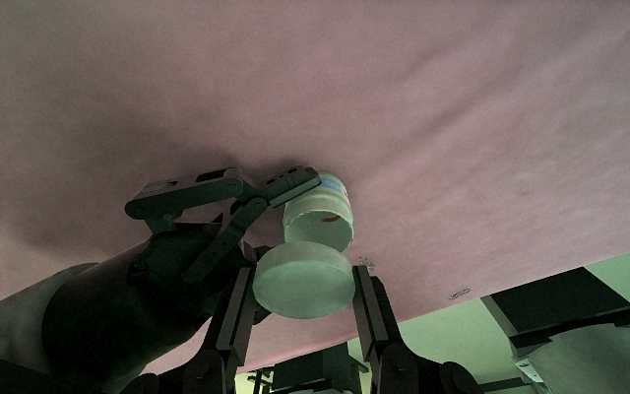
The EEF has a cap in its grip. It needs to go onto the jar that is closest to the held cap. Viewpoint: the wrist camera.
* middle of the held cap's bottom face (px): (304, 272)
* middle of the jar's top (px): (318, 237)
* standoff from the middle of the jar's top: 21.5 mm
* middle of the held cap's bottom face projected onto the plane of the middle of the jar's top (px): (305, 245)
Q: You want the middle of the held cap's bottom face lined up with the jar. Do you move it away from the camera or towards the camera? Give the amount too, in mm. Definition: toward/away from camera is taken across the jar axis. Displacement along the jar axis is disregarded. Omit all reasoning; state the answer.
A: towards, 7.3 mm
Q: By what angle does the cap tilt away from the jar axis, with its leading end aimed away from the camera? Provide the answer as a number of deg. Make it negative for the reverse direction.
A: 0
